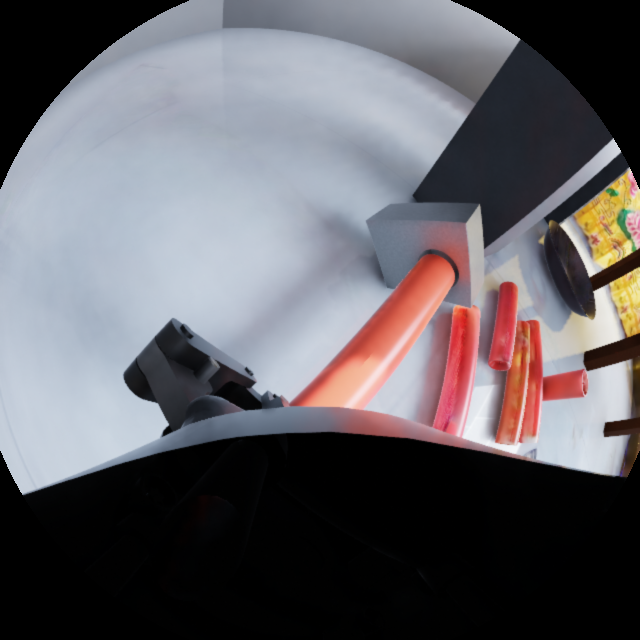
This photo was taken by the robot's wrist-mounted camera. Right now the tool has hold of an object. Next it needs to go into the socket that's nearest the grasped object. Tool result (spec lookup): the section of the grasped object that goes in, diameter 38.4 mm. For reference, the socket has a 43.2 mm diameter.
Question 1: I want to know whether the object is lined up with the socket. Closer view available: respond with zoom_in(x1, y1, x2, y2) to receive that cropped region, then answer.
zoom_in(320, 200, 520, 400)
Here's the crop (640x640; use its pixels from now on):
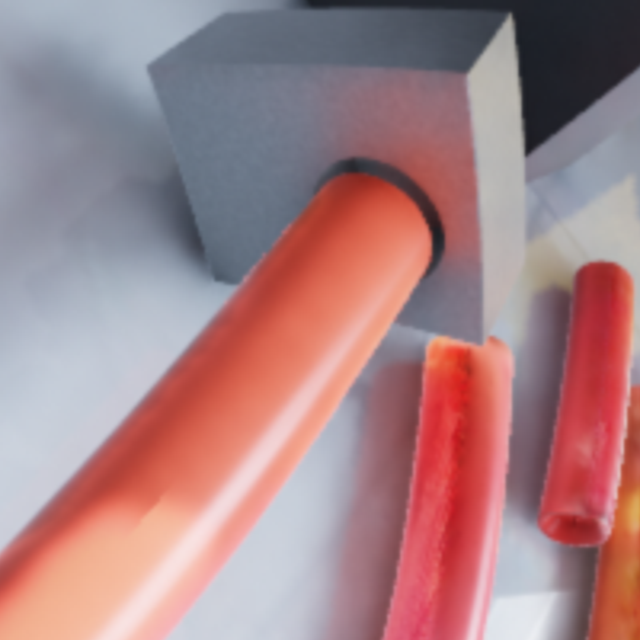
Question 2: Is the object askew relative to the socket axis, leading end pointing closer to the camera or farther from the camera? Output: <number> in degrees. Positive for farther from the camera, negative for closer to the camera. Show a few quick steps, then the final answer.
Leading end at [373, 228]
50 mm back along its center line: [291, 335]
If it were straight, that would be at [292, 333]
The difference has a component of 2.6 px farther from the camera
At about 2.42 px/mm, that's 2.6 / 2.42 = 1.1 mm
Its tail end leans asin(1.1 / 50) = 1° that way, so its leading end points closer to the camera
Final answer: -1
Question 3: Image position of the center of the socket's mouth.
[376, 223]
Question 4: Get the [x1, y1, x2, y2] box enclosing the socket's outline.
[312, 157, 444, 284]
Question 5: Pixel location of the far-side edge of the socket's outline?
[346, 264]
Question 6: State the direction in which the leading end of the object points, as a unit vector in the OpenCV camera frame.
[0.68, -0.65, 0.33]
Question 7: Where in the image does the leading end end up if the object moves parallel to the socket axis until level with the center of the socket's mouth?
[374, 227]
